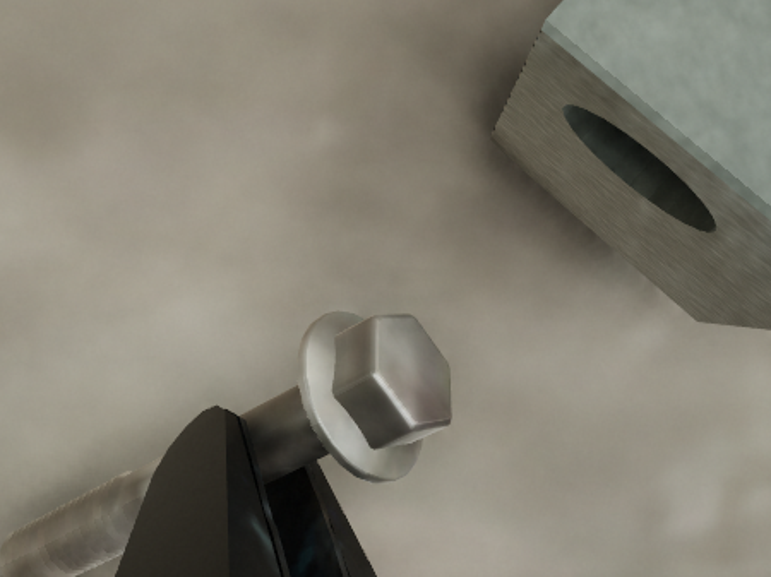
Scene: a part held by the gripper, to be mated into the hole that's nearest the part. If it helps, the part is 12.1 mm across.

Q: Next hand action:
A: Swing the part's tail end 19° to the right and 32° nearer to the camera, pivoting on its leading end. Move the part 2 mm to the right and 4 mm further from the camera. Then guide it straight in.
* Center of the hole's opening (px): [636, 168]
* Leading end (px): [415, 368]
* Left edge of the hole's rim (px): [562, 107]
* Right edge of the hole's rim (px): [714, 232]
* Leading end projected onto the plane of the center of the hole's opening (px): [620, 139]
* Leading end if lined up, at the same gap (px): [440, 388]
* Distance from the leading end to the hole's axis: 4 mm
